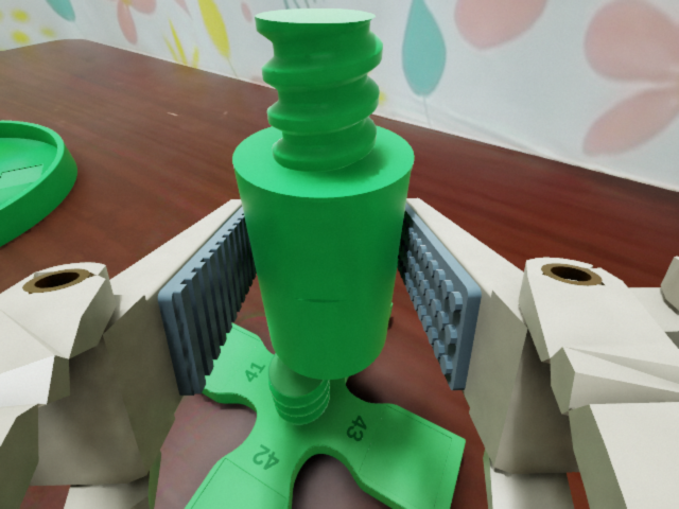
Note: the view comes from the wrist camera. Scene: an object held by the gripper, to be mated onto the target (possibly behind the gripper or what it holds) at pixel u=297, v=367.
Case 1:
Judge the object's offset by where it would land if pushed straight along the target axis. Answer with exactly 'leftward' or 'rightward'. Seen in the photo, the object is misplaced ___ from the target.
rightward
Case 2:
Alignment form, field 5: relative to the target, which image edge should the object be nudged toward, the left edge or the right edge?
Left edge
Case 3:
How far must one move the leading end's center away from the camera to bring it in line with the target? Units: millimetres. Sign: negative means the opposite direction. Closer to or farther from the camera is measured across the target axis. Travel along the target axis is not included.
-7
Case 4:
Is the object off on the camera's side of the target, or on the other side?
the other side
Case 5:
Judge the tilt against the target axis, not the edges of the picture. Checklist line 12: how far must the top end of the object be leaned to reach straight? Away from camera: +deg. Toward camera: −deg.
-3.5°
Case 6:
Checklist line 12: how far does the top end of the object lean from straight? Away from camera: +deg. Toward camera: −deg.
3.5°
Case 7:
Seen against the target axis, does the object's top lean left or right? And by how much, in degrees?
0.2° right
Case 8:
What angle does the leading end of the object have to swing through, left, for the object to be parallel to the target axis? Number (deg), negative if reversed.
-0.2
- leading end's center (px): (328, 326)
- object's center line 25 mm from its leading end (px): (327, 277)
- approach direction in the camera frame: [-0.01, 0.71, 0.70]
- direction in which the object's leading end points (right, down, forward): [0.00, 0.76, 0.66]
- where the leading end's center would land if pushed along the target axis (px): (329, 346)
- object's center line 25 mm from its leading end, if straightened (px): (327, 280)
